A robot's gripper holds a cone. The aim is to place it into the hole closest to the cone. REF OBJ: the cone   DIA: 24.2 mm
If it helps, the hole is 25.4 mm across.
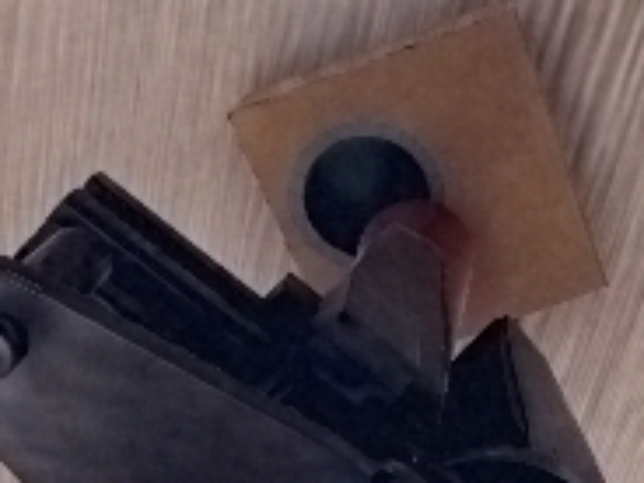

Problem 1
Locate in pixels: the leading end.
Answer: (416, 255)

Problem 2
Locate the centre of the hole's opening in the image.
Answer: (366, 197)

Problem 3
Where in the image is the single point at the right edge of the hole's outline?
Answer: (429, 202)

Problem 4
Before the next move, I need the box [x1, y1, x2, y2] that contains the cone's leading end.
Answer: [357, 199, 474, 309]

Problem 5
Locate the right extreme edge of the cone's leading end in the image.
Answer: (474, 259)

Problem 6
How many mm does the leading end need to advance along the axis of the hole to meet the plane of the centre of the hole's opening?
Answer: Unclear from this far: about 0 to 18 mm. A closer look would help.

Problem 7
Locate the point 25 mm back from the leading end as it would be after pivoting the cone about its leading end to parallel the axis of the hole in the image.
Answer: (417, 300)

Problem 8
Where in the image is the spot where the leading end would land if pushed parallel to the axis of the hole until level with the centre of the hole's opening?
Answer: (416, 254)

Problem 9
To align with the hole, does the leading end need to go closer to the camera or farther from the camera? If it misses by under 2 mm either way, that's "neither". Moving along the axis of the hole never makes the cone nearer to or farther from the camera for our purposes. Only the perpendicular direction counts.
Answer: closer

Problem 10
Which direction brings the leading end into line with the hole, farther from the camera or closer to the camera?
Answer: closer

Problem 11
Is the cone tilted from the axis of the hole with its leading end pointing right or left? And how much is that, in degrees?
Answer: 1° left
